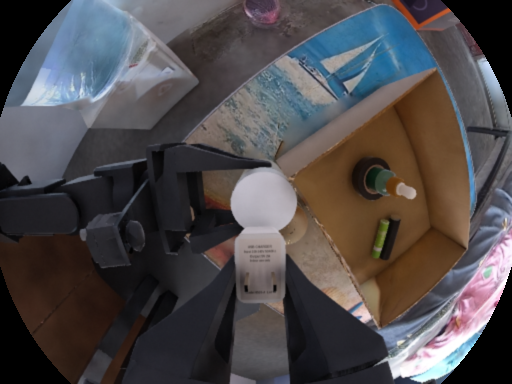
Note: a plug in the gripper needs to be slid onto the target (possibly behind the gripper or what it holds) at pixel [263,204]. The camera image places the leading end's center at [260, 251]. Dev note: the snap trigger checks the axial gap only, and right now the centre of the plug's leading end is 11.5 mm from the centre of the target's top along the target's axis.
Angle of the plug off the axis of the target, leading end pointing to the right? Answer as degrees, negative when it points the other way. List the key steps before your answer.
Leading end at [260, 251]
50 mm back along its center line: [260, 271]
If it were straight, that would be at [260, 301]
The difference has a component of 0.9 px to the right
At about 1.93 px/mm, that's 0.9 / 1.93 = 0.5 mm
Its back end leans asin(0.5 / 50) = 1° that way, so its leading end points to the left
Final answer: -1
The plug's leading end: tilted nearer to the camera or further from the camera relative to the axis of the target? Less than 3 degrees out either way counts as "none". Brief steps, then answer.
Leading end at [260, 251]
50 mm back along its center line: [260, 271]
If it were straight, that would be at [260, 301]
The difference has a component of 24.4 px nearer to the camera
At about 1.3 px/mm, that's 24.4 / 1.3 = 18.8 mm
Its back end leans asin(18.8 / 50) = 22° that way, so its leading end points further from the camera
Final answer: Further
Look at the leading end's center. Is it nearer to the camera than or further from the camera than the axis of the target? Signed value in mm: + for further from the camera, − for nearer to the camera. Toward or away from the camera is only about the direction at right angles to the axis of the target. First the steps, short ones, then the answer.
Leading end at [260, 251], target at [263, 204]
Gap along the axis ≈ 11.5 mm
Pushed straight on, it lands at [260, 243]
Its miss has a component of 38.8 px further from the camera
Scale that way ≈ 1.14 px/mm
Offset = 38.8 / 1.14 = 34.0 mm
Final answer: 34.0
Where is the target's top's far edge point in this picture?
[264, 234]
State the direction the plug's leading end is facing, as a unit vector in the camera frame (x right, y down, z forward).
[0.02, 0.11, 0.99]
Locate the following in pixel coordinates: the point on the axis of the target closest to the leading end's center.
[264, 210]
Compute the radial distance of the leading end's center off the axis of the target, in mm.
34.1 mm
